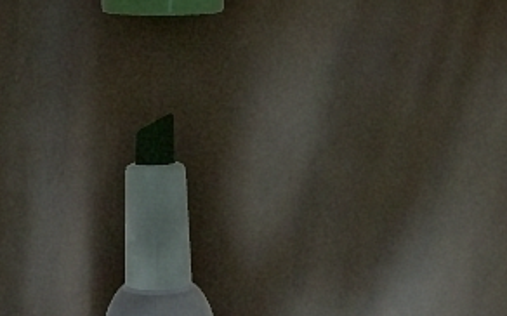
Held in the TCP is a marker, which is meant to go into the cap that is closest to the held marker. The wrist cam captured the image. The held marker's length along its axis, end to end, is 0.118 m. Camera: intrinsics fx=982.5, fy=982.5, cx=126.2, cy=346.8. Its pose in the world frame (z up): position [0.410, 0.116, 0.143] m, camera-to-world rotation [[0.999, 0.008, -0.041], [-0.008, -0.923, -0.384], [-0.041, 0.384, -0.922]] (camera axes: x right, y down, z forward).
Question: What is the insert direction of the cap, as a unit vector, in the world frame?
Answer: [0.00, 1.00, 0.00]
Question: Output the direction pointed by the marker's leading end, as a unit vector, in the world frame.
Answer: [-0.03, 0.99, -0.10]
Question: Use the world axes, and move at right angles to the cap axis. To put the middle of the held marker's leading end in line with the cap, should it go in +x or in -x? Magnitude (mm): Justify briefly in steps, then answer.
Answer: Move right ≈ 0.2 mm, along [1.00, 0.00, -0.01]
Move away from the camera ≈ 2.6 mm, along [-0.01, 0.00, -1.00]
x: 0.2 × 1.0 + 2.6 × -0.01 = 0.2 mm
Final answer: +x, 0.2 mm
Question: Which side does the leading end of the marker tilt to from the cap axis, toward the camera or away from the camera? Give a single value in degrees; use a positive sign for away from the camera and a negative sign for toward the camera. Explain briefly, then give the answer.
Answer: Leading end at x=160, y=113
20 mm back along its center line: x=164, y=262
If it were straight, that would be at x=160, y=259
The difference has a component of 4.4 px toward the camera
At about 2.16 px/mm, that's 4.4 / 2.16 = 2.0 mm
Its rear end leans asin(2.0 / 20) = 6° that way, so its leading end points away from the camera
Final answer: 6
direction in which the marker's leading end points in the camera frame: [-0.03, -0.96, -0.28]
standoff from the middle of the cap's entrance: 12.5 mm
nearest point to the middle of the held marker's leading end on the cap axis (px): x=161, y=109
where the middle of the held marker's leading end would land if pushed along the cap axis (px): x=161, y=12
